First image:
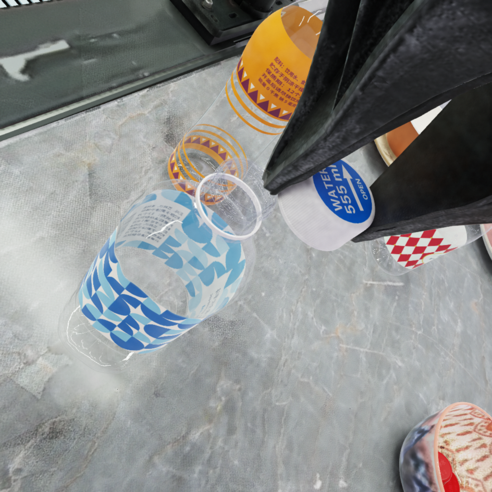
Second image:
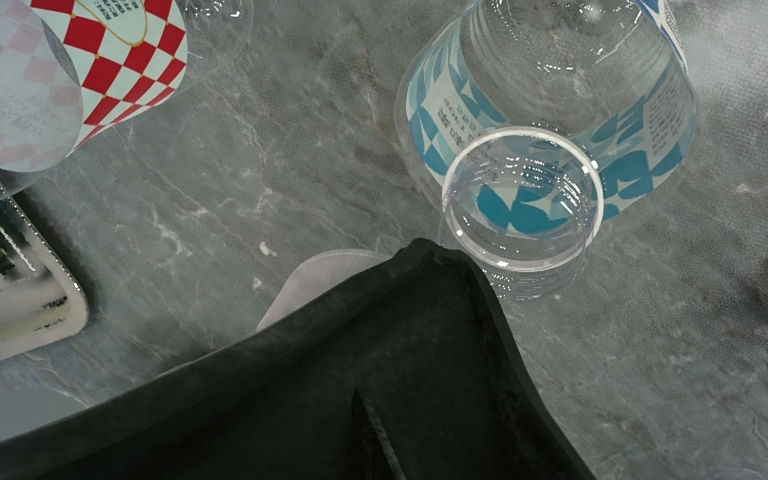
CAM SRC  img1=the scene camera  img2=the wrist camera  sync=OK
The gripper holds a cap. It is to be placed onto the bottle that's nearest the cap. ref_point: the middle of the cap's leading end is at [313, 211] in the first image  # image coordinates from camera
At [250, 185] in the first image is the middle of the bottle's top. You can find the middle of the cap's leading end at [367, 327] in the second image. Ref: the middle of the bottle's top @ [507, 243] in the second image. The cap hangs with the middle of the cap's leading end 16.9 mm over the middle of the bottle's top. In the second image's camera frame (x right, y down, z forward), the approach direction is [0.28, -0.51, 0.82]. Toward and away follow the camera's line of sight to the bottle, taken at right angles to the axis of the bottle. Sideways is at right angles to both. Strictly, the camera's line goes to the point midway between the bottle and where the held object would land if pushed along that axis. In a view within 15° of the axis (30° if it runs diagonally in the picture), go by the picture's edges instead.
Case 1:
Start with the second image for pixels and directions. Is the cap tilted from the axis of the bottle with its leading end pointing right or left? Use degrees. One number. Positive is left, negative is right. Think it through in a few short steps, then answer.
Leading end at [367, 327]
10 mm back along its center line: [347, 367]
If it were straight, that would be at [347, 367]
The difference has a component of 0.2 px right
At about 6.59 px/mm, that's 0.2 / 6.59 = 0.0 mm
Its rear end leans asin(0.0 / 10) = 0° that way
Answer: 0
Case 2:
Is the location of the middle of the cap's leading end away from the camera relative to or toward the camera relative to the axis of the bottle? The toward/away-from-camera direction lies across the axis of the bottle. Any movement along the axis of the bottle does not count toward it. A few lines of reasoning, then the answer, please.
The second image: leading end at [367, 327], bottle at [507, 243]
The first image: leading end at [313, 211], bottle at [250, 185]
Let g be the gap along the axis, d the offset away from the second image's camera, and s the offset to the right in the second image
s ≈ -16.6 mm
In the second image it looks 19.0 mm out along the axis: 0.53 g + 0.84 d + 0.11 s = 19.0
In the first image it looks 21.3 mm across the axis (down is positive): 0.79 d - 0.61 s = 21.3
Solving: g = 16.9 mm, d = 14.1 mm
Answer: Away
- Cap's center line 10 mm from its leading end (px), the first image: [333, 196]
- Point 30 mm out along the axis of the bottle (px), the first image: [299, 137]
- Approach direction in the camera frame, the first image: [-0.52, 0.42, 0.74]
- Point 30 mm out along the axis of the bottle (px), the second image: [476, 358]
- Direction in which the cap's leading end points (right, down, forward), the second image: [0.28, -0.50, 0.82]
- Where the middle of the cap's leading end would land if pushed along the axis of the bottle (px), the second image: [394, 271]
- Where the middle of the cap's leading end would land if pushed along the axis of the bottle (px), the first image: [284, 232]
